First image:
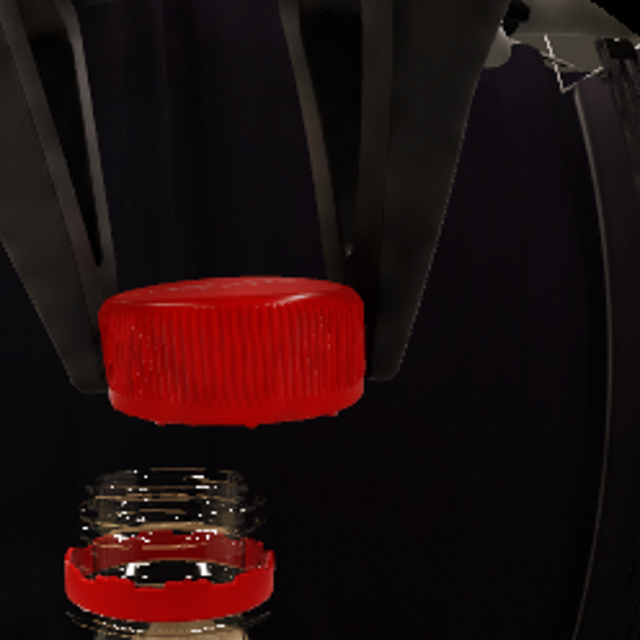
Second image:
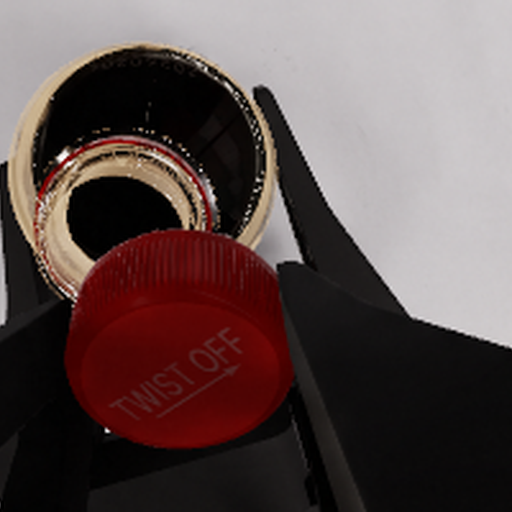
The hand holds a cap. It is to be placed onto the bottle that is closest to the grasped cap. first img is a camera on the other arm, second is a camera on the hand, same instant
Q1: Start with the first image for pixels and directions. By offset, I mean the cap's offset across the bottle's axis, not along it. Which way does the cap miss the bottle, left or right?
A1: right
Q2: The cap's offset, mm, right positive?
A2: 9 mm
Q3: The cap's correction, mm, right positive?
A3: -9 mm
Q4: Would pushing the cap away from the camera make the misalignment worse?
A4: No
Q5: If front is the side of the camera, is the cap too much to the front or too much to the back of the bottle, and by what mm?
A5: Too much to the front, 9 mm.
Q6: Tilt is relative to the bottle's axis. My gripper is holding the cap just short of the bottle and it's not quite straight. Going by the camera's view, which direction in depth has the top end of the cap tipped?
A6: Toward the camera
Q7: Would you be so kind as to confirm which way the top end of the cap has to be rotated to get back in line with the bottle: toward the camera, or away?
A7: Away
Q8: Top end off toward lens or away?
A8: toward
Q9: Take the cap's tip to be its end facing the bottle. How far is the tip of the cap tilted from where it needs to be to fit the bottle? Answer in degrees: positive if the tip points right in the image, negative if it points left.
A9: +3.9°
